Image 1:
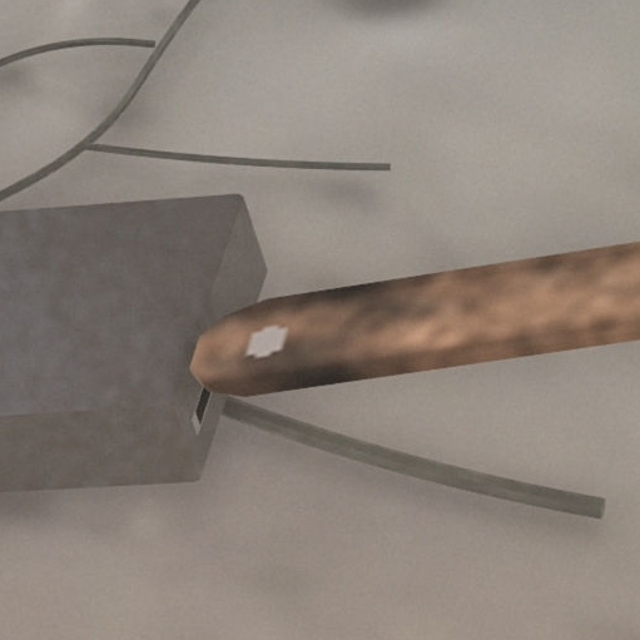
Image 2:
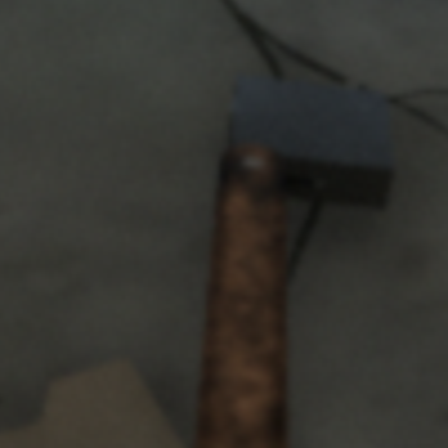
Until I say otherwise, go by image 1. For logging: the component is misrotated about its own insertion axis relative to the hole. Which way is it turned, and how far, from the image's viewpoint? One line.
counterclockwise 2 degrees
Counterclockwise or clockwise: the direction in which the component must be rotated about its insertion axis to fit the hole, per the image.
clockwise
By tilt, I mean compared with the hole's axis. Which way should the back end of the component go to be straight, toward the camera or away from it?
Away from the camera, by 5°.
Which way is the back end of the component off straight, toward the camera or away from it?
Toward the camera, by 5°.
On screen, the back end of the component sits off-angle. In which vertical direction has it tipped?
Up
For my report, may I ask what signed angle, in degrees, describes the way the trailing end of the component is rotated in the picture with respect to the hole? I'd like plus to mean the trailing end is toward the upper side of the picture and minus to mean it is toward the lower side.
+4°
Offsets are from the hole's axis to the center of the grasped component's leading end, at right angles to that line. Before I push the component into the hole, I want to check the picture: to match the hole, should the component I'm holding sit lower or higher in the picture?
lower
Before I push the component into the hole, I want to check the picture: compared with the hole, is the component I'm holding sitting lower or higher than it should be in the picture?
higher
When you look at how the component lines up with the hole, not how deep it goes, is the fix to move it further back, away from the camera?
Yes
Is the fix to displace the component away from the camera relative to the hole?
Yes
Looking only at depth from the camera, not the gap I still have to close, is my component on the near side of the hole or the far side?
It's on the near side.
